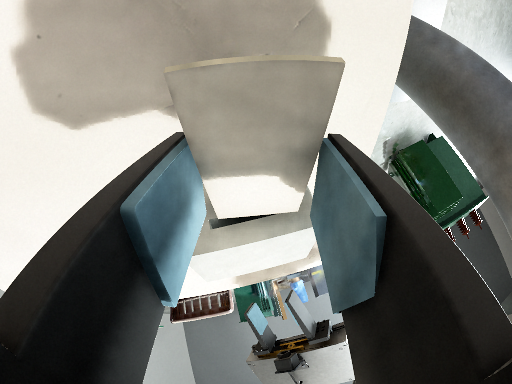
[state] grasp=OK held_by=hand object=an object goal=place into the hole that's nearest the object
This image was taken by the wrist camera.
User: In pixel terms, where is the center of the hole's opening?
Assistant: (250, 215)
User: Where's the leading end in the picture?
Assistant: (258, 212)
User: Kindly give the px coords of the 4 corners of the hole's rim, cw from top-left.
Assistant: (208, 219), (287, 201), (291, 210), (210, 229)
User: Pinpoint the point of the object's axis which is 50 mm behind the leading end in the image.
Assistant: (257, 134)
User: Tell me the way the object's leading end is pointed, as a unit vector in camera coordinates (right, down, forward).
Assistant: [0.01, 0.48, 0.88]
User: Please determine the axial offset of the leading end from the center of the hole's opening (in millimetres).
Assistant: 4 mm
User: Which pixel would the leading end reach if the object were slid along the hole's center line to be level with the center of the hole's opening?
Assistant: (258, 217)
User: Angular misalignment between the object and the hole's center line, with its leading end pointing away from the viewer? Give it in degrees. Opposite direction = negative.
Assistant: 5
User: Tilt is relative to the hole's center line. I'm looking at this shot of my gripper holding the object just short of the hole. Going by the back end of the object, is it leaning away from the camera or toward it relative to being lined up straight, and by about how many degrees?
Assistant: Toward the camera, 5°
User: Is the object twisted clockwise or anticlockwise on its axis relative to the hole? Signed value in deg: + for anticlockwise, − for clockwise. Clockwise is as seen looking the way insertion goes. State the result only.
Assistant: -9
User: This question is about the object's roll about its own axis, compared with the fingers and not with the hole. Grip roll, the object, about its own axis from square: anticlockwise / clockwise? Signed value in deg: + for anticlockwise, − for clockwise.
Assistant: 7
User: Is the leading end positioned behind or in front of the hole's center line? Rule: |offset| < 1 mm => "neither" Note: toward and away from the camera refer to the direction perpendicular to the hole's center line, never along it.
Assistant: In front
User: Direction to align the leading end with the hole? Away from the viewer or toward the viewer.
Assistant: Away
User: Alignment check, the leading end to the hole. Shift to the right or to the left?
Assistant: Left
